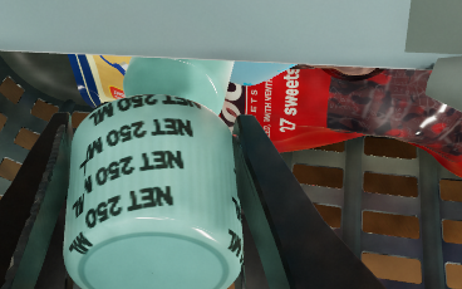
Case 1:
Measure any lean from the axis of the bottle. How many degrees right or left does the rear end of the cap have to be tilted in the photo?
14.0° left.

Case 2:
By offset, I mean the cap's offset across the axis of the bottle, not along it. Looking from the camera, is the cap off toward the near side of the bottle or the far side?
Near side
